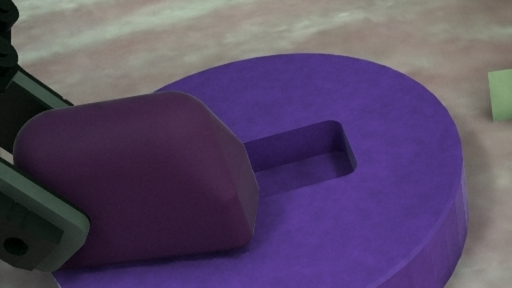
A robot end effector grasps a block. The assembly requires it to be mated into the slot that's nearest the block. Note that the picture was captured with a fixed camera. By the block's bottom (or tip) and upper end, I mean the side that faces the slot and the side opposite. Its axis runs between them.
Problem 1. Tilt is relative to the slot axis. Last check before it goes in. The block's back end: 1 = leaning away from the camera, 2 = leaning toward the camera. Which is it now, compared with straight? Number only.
1
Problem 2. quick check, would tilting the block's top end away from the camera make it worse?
yes
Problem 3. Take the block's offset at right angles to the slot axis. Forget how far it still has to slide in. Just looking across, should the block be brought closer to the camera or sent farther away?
farther away
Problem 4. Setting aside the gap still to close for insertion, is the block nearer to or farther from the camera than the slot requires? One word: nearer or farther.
nearer
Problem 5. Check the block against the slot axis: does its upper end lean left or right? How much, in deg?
Left, 1.8 degrees
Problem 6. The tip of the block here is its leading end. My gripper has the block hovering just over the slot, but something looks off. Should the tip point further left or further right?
Further left.
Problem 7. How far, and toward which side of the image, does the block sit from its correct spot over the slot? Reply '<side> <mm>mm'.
left 32.1mm
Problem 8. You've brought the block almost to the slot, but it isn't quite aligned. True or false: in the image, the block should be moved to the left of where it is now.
False
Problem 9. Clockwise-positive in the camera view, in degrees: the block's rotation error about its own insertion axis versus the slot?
14.4°
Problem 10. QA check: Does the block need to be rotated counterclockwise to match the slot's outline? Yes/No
Yes
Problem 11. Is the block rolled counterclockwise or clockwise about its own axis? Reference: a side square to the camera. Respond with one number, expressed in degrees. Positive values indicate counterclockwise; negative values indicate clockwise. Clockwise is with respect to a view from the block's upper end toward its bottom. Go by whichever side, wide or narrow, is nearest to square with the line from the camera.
-26.2
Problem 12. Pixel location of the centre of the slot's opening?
(246, 171)
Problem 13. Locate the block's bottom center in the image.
(150, 228)
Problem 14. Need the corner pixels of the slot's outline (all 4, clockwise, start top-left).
(140, 171), (338, 116), (360, 171), (145, 230)
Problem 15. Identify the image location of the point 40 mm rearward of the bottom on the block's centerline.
(102, 117)
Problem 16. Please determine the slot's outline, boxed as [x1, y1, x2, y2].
[140, 116, 360, 230]
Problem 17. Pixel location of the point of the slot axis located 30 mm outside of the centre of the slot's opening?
(222, 92)
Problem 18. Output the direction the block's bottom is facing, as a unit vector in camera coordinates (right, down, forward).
[0.26, 0.79, 0.56]
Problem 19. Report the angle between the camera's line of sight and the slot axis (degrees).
52.0 degrees
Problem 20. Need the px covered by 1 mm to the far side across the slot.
2.0
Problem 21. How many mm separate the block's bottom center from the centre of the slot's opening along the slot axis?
2.1 mm
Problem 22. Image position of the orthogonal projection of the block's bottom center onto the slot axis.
(244, 166)
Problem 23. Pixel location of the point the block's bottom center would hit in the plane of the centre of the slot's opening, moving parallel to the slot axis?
(153, 234)
